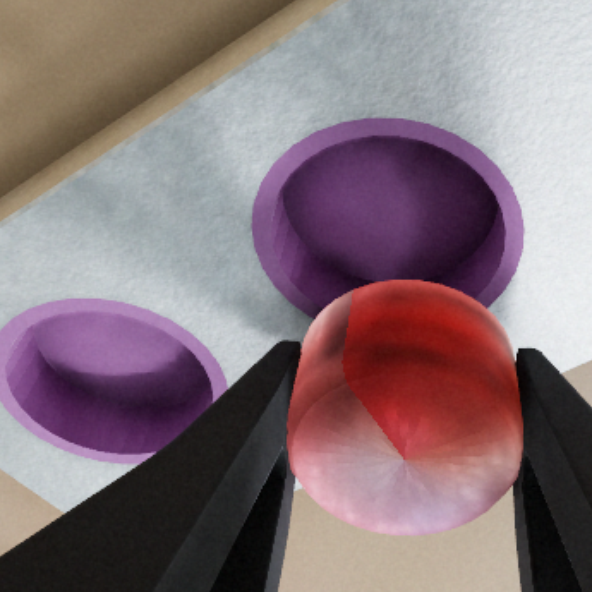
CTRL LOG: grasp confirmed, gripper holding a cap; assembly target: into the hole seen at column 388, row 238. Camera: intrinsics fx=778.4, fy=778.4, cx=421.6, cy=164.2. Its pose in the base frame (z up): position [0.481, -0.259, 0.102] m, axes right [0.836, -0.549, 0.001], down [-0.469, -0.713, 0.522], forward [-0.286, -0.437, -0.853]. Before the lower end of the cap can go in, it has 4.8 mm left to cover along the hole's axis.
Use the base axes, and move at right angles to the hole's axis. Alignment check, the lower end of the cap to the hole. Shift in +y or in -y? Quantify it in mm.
19 mm +y
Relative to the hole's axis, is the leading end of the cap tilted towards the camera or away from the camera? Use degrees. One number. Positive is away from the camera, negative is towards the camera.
4
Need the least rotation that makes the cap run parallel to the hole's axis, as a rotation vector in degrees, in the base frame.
[4, -2, 0]
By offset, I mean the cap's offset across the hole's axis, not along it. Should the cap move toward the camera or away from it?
toward
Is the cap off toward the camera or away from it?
away
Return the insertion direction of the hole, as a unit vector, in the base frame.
[0.00, 0.00, -1.00]
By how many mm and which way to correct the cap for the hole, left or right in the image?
4 mm left
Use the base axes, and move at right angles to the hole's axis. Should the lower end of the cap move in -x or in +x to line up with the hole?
+x
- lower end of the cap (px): (408,368)
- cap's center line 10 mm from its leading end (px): (406,418)
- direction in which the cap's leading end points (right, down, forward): [0.00, -0.46, 0.89]
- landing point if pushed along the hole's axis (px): (408,345)
